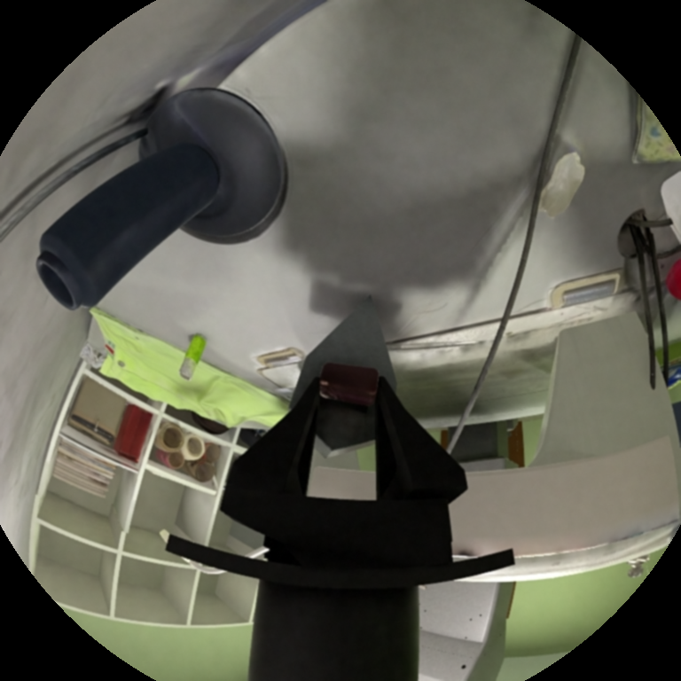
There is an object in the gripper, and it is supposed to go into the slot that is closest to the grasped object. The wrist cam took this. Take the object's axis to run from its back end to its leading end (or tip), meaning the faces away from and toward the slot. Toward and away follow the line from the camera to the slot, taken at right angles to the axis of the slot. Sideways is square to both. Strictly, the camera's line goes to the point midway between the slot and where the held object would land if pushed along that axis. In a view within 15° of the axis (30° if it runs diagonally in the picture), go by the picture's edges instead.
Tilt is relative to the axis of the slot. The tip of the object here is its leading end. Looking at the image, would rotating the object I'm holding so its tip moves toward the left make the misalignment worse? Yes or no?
No

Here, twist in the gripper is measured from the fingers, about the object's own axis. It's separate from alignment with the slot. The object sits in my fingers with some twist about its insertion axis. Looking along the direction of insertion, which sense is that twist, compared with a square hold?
Clockwise

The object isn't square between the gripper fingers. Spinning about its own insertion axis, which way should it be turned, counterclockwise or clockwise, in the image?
counterclockwise
